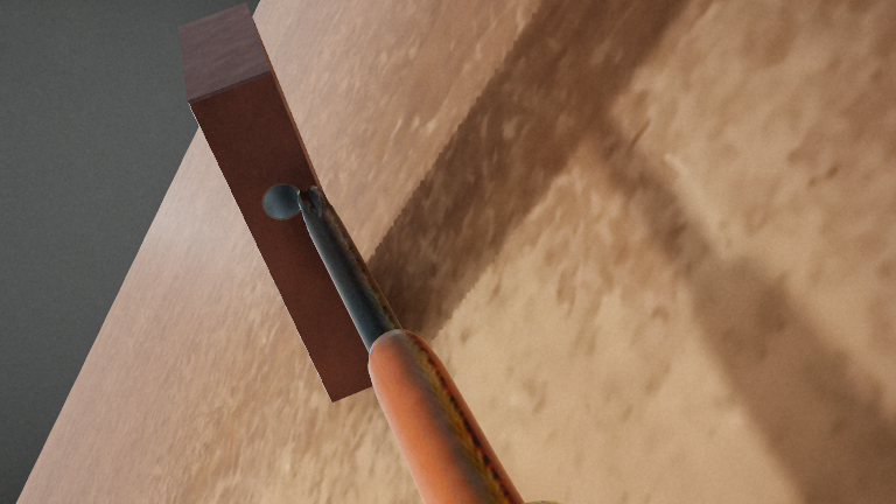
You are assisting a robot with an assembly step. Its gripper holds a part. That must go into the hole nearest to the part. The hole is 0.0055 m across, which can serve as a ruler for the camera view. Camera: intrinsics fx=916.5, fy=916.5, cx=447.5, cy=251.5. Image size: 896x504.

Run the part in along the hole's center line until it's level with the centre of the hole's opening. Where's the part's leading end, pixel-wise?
[305, 187]

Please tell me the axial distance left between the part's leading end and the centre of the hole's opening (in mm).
2

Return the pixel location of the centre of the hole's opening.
[282, 201]

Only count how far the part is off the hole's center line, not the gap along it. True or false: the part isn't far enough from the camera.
True

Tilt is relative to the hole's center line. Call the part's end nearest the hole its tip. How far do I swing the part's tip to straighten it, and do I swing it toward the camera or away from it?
5°, away from the camera

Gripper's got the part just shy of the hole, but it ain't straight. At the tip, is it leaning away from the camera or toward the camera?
Toward

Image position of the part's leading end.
[307, 194]

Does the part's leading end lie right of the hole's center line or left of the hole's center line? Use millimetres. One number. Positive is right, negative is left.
4

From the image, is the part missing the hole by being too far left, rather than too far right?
No

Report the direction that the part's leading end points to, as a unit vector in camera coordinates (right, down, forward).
[-0.38, -0.54, 0.75]

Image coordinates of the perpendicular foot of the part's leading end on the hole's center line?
[284, 208]

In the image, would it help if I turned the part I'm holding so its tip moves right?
Yes
